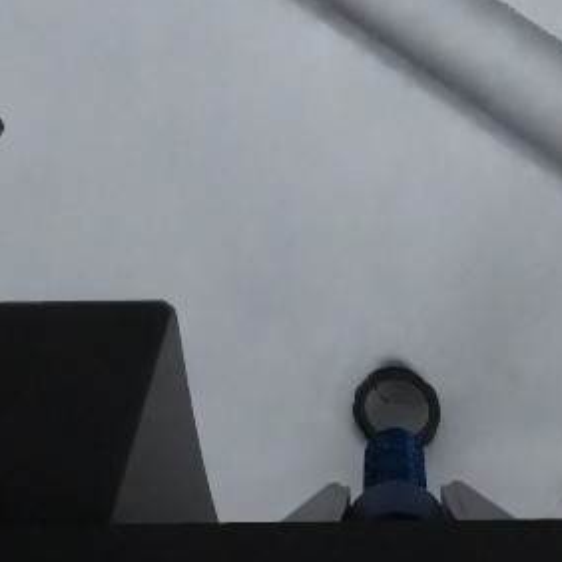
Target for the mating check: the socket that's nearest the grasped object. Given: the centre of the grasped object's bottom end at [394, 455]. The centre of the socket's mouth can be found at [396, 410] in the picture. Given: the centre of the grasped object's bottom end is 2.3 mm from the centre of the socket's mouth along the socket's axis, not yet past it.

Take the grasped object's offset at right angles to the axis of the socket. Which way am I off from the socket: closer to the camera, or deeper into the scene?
Deeper into the scene.
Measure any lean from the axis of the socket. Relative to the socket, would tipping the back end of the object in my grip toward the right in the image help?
No
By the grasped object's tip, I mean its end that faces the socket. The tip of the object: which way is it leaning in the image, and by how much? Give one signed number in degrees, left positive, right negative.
5.4°
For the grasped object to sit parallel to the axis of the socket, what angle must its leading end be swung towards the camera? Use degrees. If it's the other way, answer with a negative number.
6.2
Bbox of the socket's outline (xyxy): [365, 379, 428, 442]
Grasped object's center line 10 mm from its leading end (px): [395, 491]
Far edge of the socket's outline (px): [391, 441]
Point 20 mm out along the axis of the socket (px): [380, 493]
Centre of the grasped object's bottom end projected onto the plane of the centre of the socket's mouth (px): [395, 446]
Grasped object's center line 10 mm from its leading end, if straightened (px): [386, 497]
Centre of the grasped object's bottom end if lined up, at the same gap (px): [395, 419]
